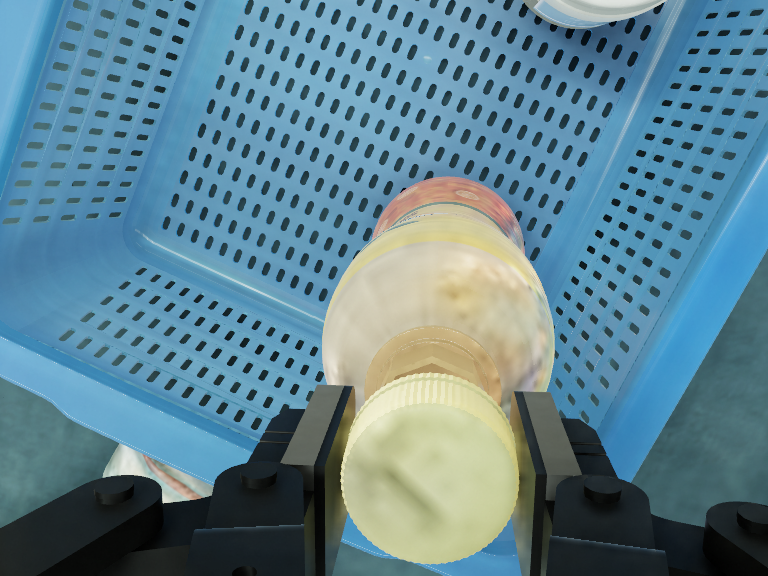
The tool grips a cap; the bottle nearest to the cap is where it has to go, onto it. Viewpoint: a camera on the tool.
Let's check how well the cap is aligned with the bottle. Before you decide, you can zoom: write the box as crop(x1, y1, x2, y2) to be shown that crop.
crop(240, 206, 610, 576)
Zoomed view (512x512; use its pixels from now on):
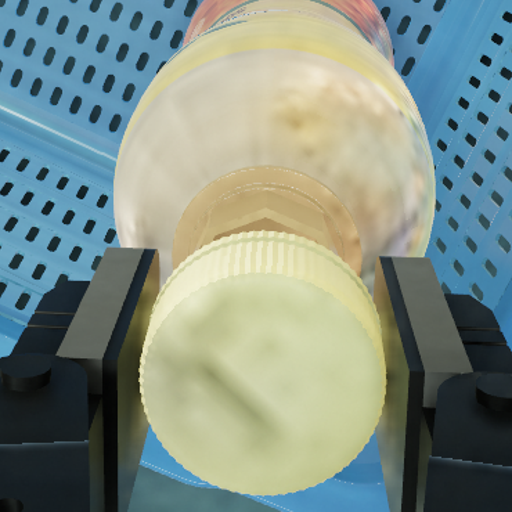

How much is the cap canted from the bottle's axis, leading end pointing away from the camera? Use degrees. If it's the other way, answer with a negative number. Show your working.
If it were straight, the cap would be seen about 24° from end-on
It's seen about 23° from end-on
Its rear end leans 24 - 23 = 1° nearer to the camera, so its leading end points further from the camera
So: 1

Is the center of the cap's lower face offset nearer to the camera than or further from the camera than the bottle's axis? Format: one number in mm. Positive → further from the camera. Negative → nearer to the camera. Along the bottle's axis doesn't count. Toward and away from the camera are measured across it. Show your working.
Leading end at [264, 341], bottle at [263, 285]
Gap along the axis ≈ 30.3 mm
Pushed straight on, it lands at [268, 262]
Its miss has a component of 23.3 px nearer to the camera
Scale that way ≈ 6.03 px/mm
Offset = 23.3 / 6.03 = 3.9 mm
So: -3.9

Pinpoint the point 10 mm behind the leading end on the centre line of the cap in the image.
[263, 373]

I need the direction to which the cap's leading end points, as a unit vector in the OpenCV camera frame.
[0.07, -0.20, 0.98]

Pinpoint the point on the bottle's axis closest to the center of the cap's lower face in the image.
[258, 368]
